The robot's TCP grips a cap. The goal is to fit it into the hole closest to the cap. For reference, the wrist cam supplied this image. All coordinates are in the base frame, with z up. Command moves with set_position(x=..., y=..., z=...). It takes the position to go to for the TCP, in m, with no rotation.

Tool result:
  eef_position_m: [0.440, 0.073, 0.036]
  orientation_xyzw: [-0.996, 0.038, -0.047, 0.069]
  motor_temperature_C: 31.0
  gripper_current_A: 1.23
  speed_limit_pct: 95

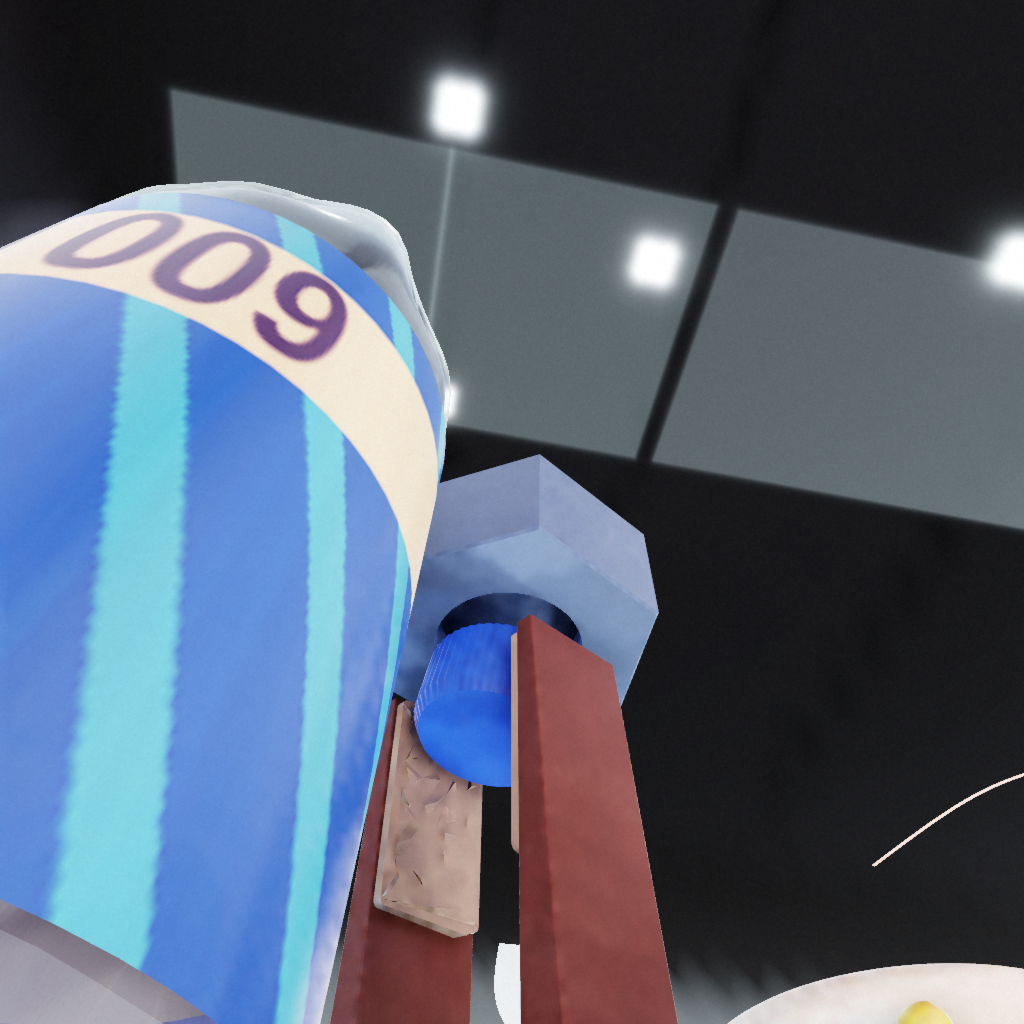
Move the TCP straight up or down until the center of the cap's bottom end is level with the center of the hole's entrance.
set_position(x=0.440, y=0.073, z=0.031)
